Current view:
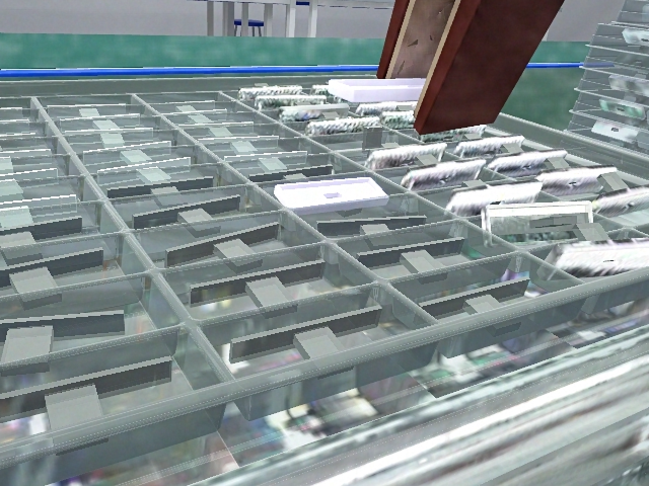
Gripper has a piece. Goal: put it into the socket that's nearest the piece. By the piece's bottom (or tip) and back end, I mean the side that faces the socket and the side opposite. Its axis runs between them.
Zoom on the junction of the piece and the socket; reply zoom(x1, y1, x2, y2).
zoom(150, 0, 500, 350)
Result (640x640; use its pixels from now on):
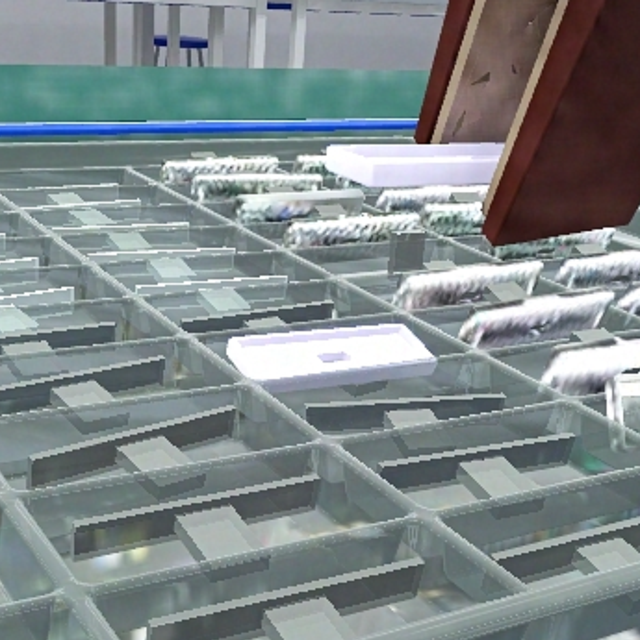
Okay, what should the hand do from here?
Shift the piece 2.9 mm to the left and 3.4 mm further from the camera. Then push it straight in.
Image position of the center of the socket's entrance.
(411, 391)
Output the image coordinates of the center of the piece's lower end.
(457, 175)
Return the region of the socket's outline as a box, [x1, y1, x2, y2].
[259, 354, 559, 437]
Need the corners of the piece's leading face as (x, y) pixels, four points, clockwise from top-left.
(322, 169), (531, 164), (585, 180), (368, 188)
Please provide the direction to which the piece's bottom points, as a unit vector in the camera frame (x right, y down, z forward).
[-0.08, 0.91, 0.40]
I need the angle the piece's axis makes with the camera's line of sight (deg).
80.1°
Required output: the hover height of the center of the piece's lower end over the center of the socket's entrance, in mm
33.6 mm
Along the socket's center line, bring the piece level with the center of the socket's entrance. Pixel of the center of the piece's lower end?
(429, 401)
